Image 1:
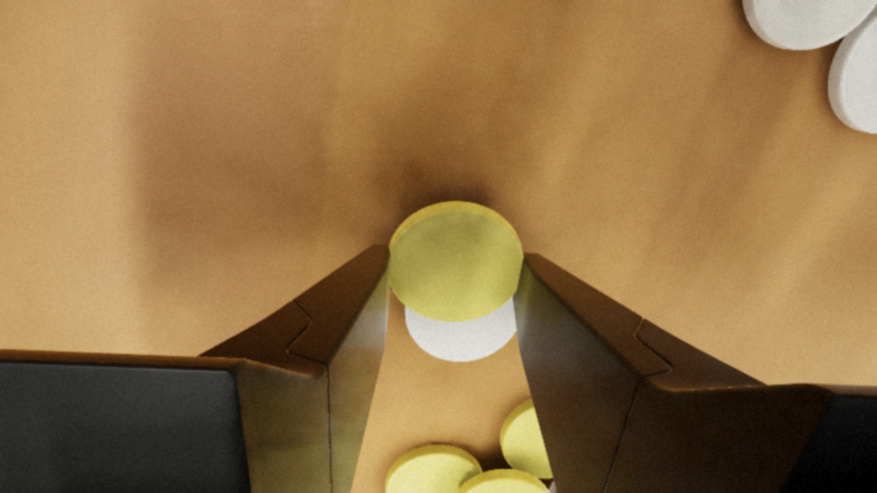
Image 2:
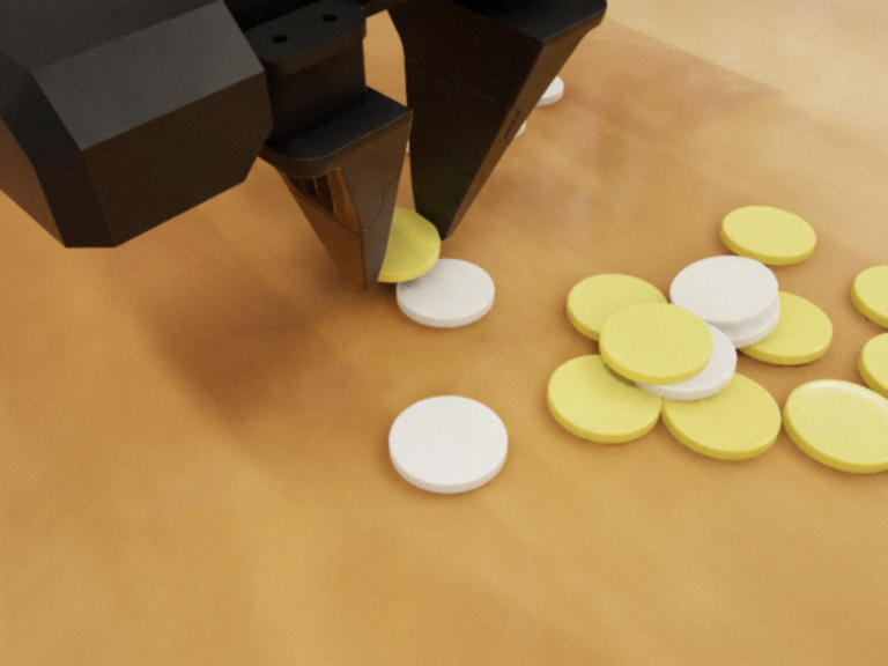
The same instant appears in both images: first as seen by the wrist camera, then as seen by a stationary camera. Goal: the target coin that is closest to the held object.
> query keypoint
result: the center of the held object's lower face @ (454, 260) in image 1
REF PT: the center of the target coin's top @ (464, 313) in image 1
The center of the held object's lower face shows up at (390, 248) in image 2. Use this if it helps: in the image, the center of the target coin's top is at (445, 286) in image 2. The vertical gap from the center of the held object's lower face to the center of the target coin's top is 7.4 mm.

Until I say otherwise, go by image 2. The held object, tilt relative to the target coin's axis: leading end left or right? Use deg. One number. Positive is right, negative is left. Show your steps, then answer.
Leading end at (390, 248)
10 mm back along its center line: (391, 222)
If it were straight, that would be at (389, 219)
The difference has a component of 2.2 px right
At about 3.53 px/mm, that's 2.2 / 3.53 = 0.6 mm
Its rear end leans asin(0.6 / 10) = 3° that way, so its leading end points left
=> -3
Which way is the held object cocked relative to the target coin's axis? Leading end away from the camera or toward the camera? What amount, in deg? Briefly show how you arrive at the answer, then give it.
Leading end at (390, 248)
10 mm back along its center line: (391, 222)
If it were straight, that would be at (389, 219)
The difference has a component of 2.9 px toward the camera
At about 1.97 px/mm, that's 2.9 / 1.97 = 1.5 mm
Its rear end leans asin(1.5 / 10) = 9° that way, so its leading end points away from the camera
=> Away, 9 degrees
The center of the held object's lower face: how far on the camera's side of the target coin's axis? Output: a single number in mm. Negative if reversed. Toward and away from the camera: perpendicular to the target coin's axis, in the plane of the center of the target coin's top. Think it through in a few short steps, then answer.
Image 2: leading end at (390, 248), target coin at (445, 286)
Image 1: leading end at (454, 260), target coin at (464, 313)
Let g be the gap along the axis, d the offset away from image 2's camera, and s the offset to the right in image 2
s ≈ -15.5 mm
In image 2 it looks 11.3 mm out along the axis: 0.79 g + 0.61 d + 0.02 s = 11.3
In image 1 it looks 0.6 mm across the axis (right is positive): 0.87 d + 0.5 s = 0.6
Solving: g = 7.3 mm, d = 9.6 mm
=> -9.6
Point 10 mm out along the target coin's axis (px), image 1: (470, 337)
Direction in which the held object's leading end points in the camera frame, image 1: [-0.01, -0.53, 0.85]
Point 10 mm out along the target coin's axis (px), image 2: (445, 258)
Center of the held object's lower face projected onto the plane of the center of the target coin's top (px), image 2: (392, 268)
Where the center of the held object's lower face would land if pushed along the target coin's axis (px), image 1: (451, 246)
